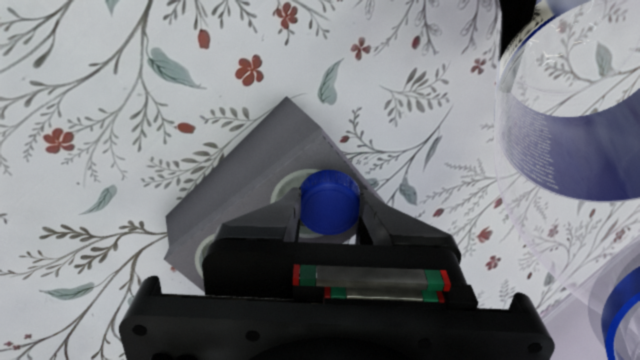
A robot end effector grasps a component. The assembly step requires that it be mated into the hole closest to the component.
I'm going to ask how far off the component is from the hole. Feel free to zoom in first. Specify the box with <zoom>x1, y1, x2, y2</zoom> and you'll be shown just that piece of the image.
<zoom>240, 100, 460, 320</zoom>
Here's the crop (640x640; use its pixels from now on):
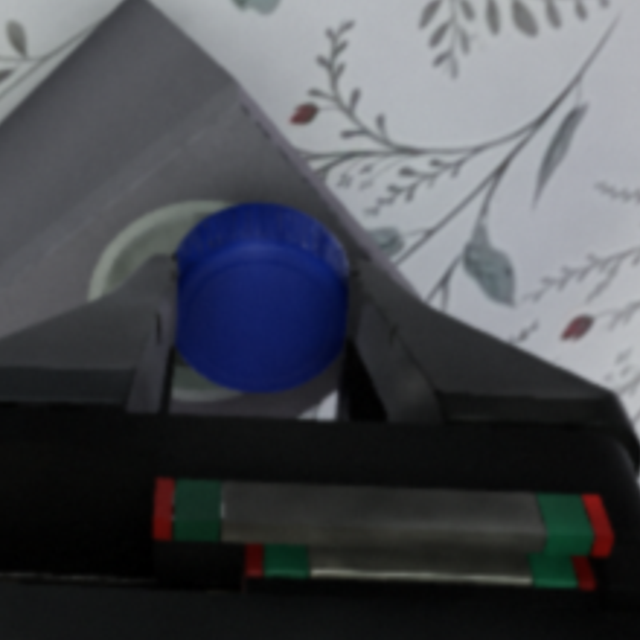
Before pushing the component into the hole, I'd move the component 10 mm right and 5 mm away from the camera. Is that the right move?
No. That move goes the wrong way. Swing the component's rear end 5 deg right and 4 deg toward the camera, pivoting on its leading end. Shift the component 10 mm left and 5 mm away from the camera. Then slide it straight in.
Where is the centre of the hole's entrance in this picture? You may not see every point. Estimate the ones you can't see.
[203, 305]
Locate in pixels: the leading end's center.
[259, 281]
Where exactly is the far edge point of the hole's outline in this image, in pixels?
[214, 390]
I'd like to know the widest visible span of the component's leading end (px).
181 px
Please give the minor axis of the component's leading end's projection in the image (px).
152 px
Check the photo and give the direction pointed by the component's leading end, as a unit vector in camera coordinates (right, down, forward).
[0.02, -0.50, 0.87]
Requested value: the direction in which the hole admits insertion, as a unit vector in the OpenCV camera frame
[-0.06, -0.43, 0.90]
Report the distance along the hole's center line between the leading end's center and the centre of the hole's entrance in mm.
3 mm
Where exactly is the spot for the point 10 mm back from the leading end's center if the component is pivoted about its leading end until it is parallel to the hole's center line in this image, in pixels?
[264, 310]
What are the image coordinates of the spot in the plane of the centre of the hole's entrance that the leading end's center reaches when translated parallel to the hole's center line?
[258, 273]
